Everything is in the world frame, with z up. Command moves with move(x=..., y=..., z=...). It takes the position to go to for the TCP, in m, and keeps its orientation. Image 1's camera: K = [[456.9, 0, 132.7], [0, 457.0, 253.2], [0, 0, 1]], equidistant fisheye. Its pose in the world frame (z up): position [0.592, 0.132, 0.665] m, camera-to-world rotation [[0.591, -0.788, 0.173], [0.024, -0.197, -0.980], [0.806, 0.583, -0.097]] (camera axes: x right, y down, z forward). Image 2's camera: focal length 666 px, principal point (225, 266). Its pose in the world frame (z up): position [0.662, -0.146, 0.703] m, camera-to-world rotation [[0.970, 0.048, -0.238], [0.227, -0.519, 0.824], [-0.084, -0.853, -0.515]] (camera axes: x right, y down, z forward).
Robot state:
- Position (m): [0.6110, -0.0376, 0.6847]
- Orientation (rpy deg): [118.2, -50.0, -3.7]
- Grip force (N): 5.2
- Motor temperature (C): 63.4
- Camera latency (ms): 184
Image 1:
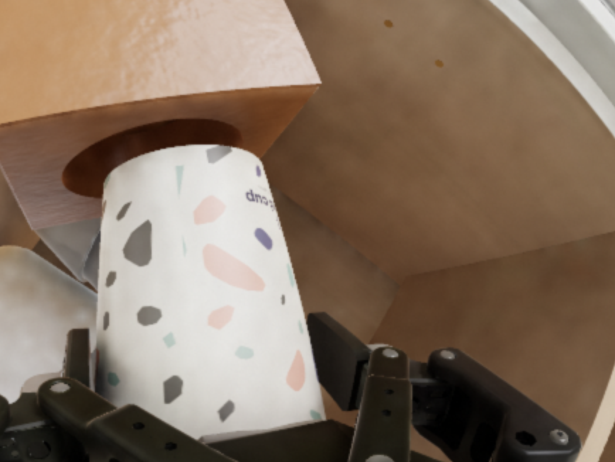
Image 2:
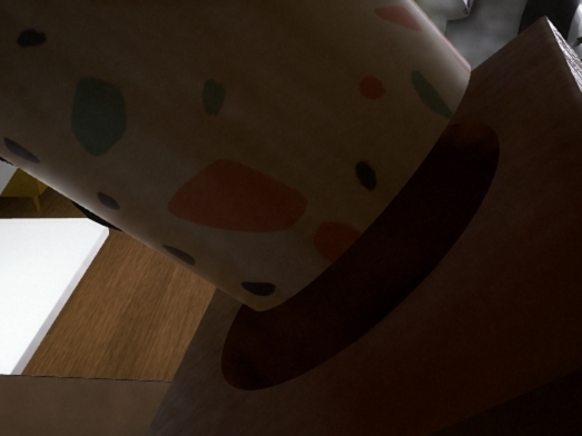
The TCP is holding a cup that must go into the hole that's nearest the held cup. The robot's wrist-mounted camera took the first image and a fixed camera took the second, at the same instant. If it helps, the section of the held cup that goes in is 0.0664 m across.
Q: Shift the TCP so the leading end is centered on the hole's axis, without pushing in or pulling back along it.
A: move(x=0.6039, y=-0.0390, z=0.6784)
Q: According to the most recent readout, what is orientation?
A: [118.2, -50.0, -3.7]
